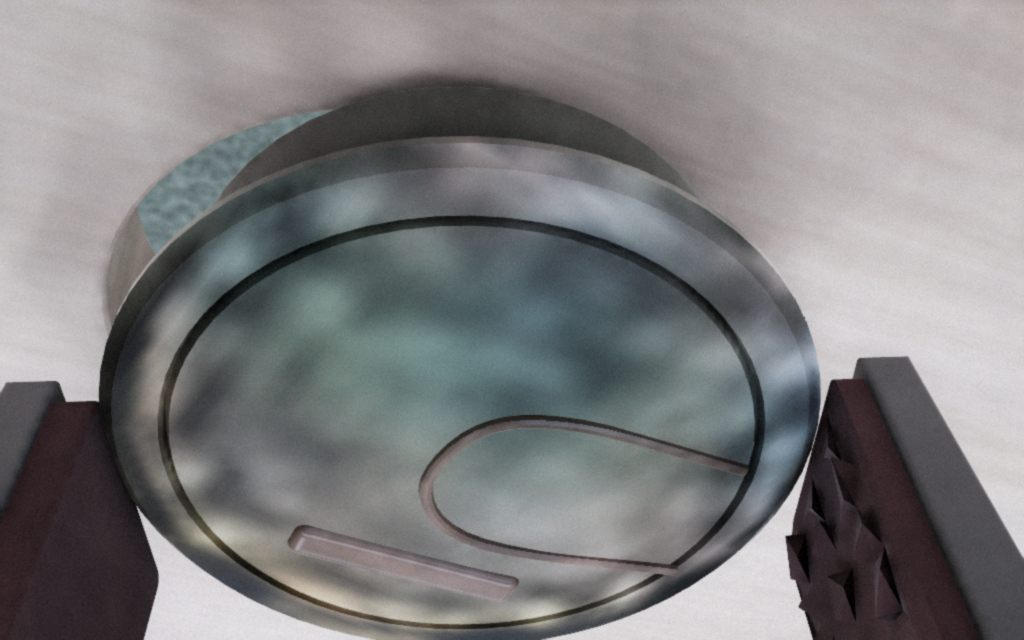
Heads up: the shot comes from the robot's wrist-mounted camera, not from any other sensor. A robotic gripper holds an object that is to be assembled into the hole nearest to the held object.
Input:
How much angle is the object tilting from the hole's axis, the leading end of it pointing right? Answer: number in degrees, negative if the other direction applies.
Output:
+3
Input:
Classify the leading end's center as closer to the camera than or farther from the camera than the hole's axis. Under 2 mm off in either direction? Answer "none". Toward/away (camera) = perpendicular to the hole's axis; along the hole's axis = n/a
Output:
Closer
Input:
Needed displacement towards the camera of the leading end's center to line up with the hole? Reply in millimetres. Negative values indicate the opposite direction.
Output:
-6.0
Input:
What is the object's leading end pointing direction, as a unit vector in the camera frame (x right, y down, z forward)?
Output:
[-0.03, -0.66, 0.75]
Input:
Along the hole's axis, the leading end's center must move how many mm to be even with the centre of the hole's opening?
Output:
5.8 mm
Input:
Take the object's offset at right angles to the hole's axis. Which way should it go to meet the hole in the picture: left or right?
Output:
Left
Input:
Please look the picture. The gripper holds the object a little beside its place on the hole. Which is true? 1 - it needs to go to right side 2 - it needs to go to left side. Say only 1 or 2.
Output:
2
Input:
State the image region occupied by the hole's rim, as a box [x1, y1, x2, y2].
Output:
[106, 112, 632, 478]
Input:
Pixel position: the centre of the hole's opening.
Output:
(376, 327)
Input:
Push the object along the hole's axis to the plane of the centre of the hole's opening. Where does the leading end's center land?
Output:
(458, 273)
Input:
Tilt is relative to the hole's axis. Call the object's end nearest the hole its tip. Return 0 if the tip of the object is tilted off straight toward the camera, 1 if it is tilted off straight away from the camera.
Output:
1
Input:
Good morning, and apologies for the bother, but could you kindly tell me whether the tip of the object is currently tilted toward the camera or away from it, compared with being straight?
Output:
Away
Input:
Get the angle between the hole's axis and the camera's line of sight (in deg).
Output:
46
